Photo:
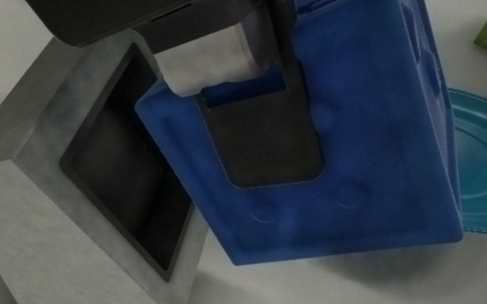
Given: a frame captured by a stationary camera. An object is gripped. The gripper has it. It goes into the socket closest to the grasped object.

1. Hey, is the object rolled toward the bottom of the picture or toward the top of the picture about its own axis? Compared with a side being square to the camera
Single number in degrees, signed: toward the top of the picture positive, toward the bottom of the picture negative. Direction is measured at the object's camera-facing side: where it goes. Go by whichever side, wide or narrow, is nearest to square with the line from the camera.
-25
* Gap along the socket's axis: 29 mm
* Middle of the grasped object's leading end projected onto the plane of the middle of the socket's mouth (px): (142, 158)
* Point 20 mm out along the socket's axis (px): (201, 153)
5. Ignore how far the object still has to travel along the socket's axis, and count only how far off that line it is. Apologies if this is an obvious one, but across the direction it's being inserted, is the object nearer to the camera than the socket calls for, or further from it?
nearer
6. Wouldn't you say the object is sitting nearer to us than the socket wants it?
Yes
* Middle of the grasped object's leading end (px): (219, 141)
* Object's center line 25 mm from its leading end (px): (302, 114)
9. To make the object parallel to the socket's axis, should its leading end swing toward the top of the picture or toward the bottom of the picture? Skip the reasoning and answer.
Up
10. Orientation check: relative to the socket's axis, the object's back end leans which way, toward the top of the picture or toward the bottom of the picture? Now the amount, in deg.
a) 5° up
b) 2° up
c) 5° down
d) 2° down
a
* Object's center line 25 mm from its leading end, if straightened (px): (305, 122)
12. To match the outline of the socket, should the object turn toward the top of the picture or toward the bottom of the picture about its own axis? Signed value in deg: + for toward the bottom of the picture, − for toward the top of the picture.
11
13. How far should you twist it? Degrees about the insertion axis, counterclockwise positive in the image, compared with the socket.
+11
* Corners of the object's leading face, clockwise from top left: (206, 22), (275, 162), (233, 270), (129, 107)
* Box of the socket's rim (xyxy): [68, 50, 204, 274]
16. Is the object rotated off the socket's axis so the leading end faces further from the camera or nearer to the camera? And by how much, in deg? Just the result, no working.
Further, 3°
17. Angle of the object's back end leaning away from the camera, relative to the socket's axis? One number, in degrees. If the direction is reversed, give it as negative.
-3
